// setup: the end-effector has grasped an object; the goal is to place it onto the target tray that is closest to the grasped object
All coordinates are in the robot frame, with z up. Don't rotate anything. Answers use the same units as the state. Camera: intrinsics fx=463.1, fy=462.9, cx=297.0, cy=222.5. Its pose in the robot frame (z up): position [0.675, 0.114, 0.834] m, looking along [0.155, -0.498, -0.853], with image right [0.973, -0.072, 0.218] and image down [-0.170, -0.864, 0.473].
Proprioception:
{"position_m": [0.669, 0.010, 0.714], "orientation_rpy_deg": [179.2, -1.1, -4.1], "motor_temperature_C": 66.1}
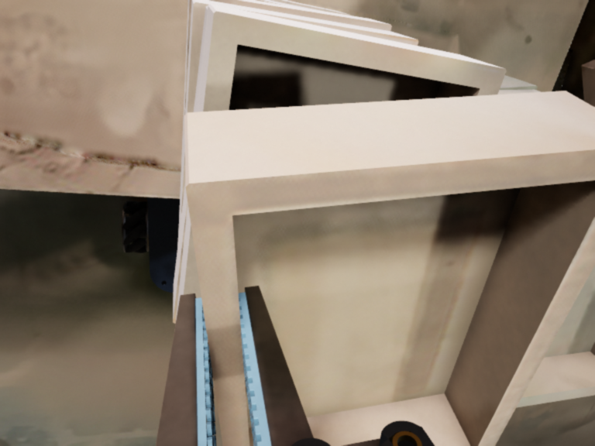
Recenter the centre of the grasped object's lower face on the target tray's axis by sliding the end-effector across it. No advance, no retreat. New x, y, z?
[0.665, 0.021, 0.714]
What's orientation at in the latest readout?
[179.2, -1.1, -4.1]
